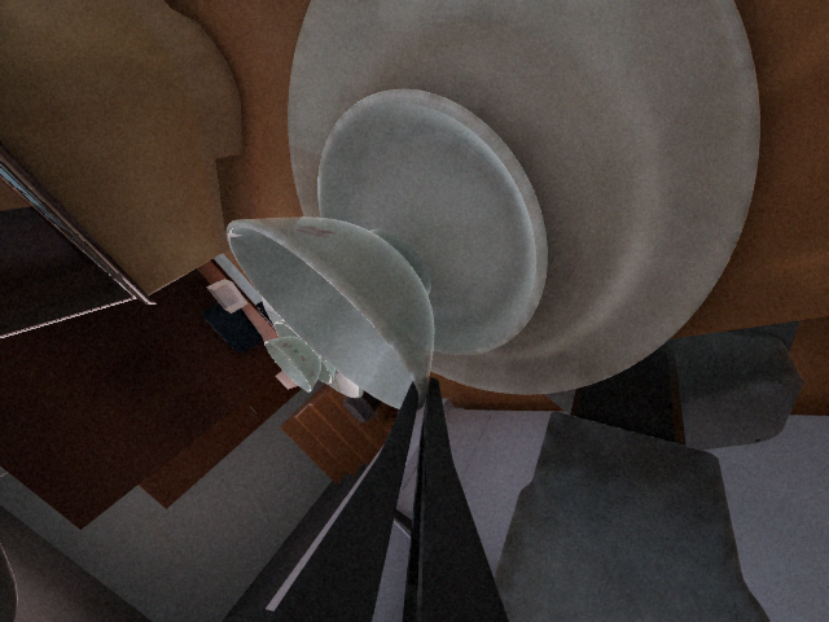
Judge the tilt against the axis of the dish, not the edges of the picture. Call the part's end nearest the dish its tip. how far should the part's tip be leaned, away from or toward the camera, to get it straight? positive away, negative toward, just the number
+6°
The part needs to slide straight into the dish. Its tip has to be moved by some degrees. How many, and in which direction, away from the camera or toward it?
6 degrees, away from the camera.
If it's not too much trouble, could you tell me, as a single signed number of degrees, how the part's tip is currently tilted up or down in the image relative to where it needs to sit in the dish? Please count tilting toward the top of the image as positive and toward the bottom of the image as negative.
+5°
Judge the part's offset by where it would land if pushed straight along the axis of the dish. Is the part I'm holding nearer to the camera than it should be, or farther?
It's farther than it should be.
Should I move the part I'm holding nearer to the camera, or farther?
I should move it nearer.
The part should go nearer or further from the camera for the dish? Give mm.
Nearer, 5.9 mm.
